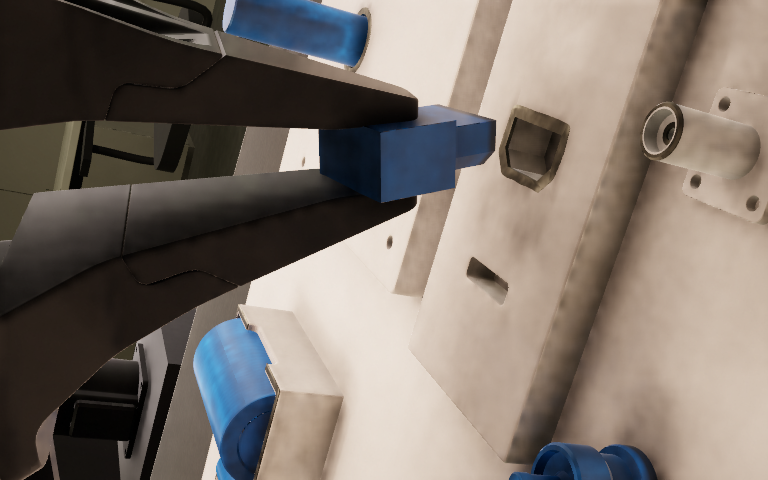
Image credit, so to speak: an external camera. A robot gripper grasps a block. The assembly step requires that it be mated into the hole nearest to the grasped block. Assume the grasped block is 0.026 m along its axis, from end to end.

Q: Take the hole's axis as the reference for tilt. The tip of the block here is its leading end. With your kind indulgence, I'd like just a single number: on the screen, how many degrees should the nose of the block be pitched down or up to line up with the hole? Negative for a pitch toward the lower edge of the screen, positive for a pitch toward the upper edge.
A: -18°
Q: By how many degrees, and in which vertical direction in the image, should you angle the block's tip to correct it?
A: 18° down
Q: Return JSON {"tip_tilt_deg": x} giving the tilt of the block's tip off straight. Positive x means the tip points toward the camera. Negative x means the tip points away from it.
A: {"tip_tilt_deg": -12}
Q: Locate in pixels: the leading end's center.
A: [465, 135]
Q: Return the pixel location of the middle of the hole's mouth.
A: [529, 149]
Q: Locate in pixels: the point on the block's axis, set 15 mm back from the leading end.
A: [398, 146]
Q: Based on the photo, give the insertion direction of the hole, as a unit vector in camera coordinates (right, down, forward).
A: [0.90, 0.16, 0.39]
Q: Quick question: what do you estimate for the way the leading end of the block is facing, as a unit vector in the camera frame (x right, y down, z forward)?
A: [0.84, -0.19, 0.51]
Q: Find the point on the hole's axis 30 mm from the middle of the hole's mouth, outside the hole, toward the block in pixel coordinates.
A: [390, 115]
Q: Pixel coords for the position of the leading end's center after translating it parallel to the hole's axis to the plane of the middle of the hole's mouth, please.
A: [530, 150]
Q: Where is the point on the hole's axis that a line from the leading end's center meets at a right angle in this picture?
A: [464, 133]
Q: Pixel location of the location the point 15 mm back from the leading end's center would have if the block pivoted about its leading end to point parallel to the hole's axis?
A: [393, 117]
